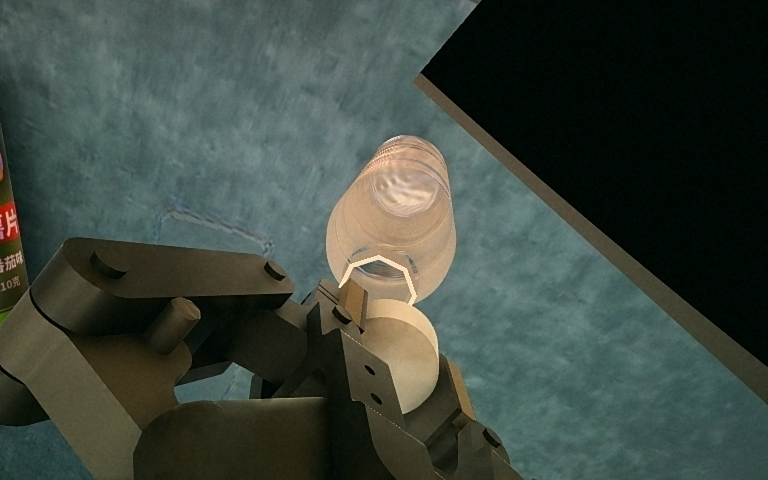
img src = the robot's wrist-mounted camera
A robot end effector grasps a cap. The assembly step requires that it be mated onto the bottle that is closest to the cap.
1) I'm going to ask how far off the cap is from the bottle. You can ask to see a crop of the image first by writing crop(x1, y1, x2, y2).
crop(300, 200, 540, 440)
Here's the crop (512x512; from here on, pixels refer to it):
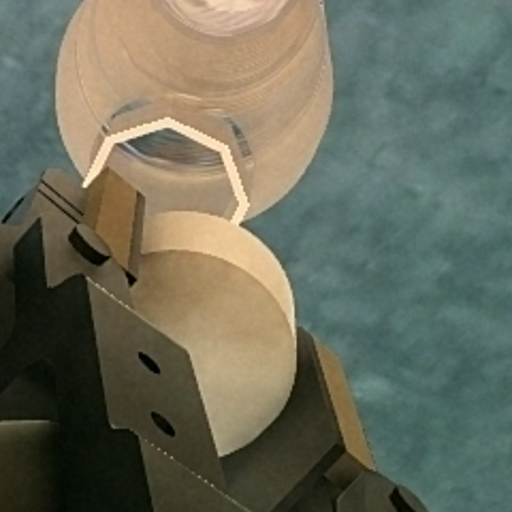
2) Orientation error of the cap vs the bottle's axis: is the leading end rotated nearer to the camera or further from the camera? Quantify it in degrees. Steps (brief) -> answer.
If it were straight, the cap would be seen about 26° from end-on
It's seen about 27° from end-on
Its rear end leans 27 - 26 = 1° further from the camera, so its leading end points nearer to the camera
Answer: nearer, 1 degree
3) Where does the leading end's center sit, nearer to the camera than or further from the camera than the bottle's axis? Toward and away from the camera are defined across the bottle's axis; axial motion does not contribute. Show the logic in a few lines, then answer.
Leading end at (184, 313), bottle at (163, 198)
Gap along the axis ≈ 14.1 mm
Pushed straight on, it lands at (191, 272)
Its miss has a component of 66.0 px further from the camera
Scale that way ≈ 6.26 px/mm
Offset = 66.0 / 6.26 = 10.5 mm
Answer: further
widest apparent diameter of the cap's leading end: 219 px
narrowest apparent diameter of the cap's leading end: 197 px
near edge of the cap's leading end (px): (205, 213)
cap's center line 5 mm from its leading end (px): (182, 329)
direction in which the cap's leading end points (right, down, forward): [0.07, -0.28, 0.96]
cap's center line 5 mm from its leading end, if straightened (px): (181, 329)
